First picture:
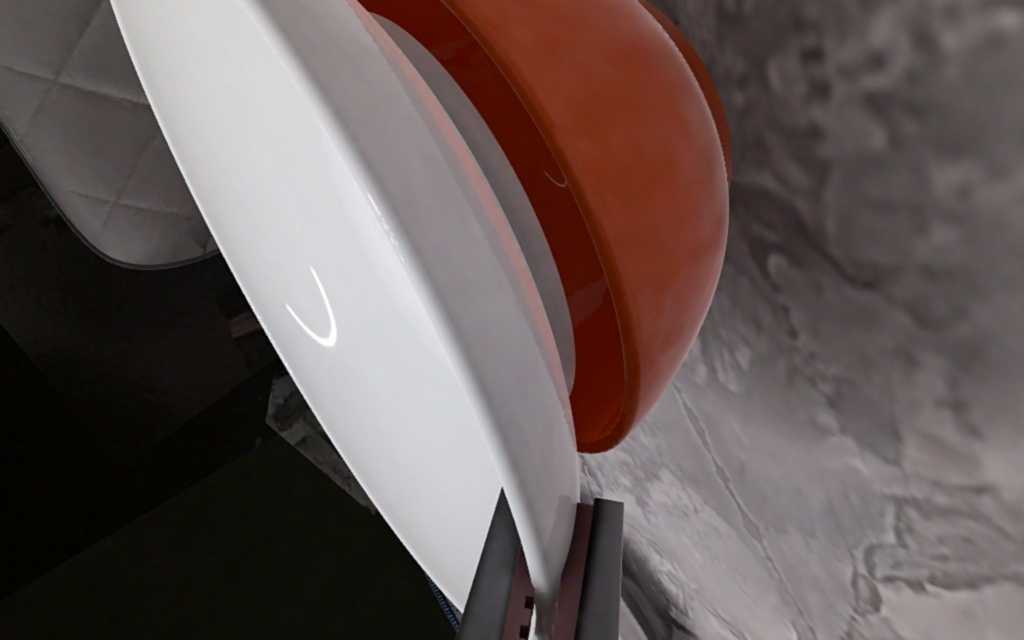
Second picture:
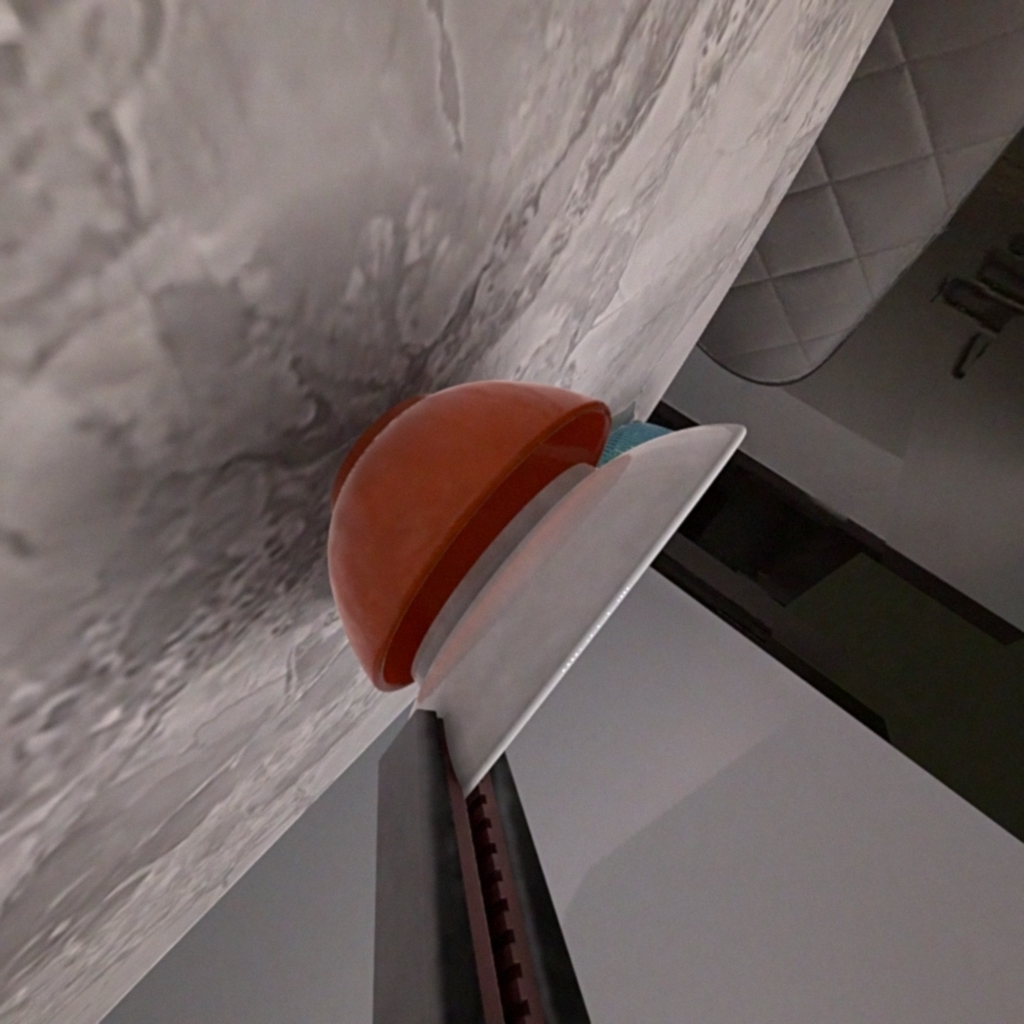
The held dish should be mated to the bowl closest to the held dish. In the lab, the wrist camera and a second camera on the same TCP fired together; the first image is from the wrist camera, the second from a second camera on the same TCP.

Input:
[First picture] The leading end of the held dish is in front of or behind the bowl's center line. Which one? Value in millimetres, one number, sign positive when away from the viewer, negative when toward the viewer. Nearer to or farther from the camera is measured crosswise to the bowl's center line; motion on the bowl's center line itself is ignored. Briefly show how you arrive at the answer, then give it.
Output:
The first picture: leading end at [441, 226], bowl at [449, 220]
The second picture: leading end at [506, 572], bowl at [507, 553]
Let g be the gap along the axis, d the offset away from the first picture's camera, and s the offset downward in the first picture
s ≈ 0.2 mm
In the first picture it looks 2.1 mm out along the axis: 0.94 g + 0.33 d = 2.1
In the second picture it looks 4.8 mm across the axis (down is positive): -0.99 d - 0.16 s = 4.8
Solving: g = 3.9 mm, d = -4.9 mm
=> -4.9
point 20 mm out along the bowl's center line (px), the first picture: [366, 265]
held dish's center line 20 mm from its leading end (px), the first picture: [354, 271]
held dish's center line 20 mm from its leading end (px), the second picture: [554, 611]
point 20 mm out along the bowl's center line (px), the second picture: [554, 591]
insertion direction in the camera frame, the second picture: [-0.77, -0.59, 0.25]
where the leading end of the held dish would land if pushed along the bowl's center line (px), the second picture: [497, 564]
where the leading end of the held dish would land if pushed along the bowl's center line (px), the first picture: [457, 217]
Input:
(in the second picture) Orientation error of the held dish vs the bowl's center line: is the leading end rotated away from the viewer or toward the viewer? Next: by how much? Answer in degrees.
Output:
1° toward
